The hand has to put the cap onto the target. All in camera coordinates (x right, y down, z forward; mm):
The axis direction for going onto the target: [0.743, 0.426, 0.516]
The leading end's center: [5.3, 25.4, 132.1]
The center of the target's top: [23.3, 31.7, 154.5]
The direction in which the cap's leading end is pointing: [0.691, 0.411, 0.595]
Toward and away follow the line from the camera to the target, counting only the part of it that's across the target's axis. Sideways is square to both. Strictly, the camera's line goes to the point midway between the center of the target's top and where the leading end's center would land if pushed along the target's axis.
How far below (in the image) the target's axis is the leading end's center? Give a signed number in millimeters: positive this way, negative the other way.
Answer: 5
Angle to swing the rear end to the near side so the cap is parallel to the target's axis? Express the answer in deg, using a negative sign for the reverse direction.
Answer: -5.5
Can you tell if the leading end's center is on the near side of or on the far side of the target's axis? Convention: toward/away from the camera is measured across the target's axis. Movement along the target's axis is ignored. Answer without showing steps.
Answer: Near side
